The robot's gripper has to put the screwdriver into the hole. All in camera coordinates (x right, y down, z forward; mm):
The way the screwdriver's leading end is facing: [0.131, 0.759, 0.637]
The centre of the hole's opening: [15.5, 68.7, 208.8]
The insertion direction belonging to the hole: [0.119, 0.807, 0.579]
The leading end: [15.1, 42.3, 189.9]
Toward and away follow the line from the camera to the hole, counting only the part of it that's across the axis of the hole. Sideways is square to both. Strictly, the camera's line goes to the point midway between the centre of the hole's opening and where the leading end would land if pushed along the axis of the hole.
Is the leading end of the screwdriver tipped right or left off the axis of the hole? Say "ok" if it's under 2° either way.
ok
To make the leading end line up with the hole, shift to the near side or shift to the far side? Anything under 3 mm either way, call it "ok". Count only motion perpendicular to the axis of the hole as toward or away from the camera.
ok
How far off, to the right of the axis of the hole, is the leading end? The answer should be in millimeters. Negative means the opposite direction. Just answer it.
3.5
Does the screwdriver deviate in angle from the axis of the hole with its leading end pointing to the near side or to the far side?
Far side
